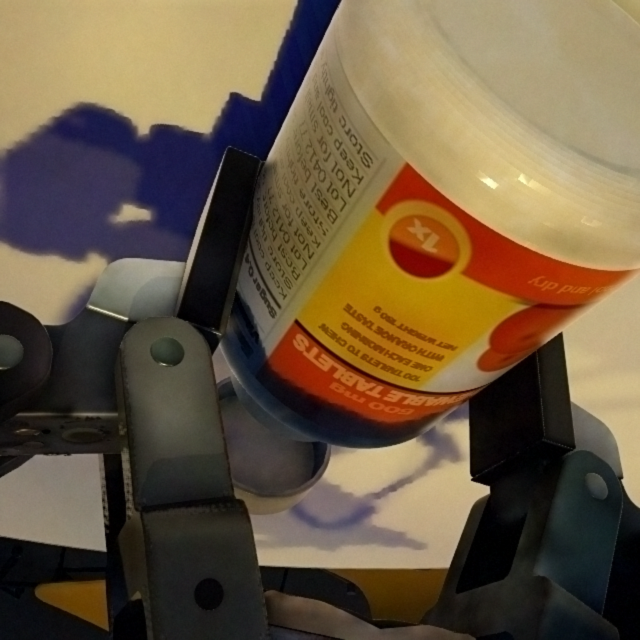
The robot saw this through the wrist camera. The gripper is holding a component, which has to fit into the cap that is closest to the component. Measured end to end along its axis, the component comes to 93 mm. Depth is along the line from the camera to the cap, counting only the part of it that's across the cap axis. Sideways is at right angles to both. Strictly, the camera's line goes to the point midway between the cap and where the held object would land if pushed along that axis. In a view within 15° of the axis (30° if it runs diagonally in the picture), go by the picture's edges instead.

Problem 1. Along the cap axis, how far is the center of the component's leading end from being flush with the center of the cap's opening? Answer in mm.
34 mm
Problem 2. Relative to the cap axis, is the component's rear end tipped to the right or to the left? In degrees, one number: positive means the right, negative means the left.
5
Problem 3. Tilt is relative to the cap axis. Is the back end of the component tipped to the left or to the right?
right
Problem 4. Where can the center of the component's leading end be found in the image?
(299, 372)
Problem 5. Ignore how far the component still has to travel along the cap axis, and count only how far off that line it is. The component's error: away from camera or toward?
Toward the camera.
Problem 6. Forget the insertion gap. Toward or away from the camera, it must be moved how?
Away from the camera
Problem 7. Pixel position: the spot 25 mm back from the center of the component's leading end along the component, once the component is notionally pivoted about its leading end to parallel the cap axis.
(340, 306)
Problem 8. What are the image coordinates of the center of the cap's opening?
(266, 430)
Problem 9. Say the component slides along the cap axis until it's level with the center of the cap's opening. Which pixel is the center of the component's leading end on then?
(257, 441)
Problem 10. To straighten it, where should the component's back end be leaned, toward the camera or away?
It should be leaned away from the camera.
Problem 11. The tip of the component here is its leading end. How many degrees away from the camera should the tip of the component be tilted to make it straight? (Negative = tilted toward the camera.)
-6°
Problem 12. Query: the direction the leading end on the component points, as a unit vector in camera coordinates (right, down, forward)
[-0.39, 0.51, 0.76]
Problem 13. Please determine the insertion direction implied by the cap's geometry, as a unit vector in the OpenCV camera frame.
[-0.37, 0.62, 0.70]
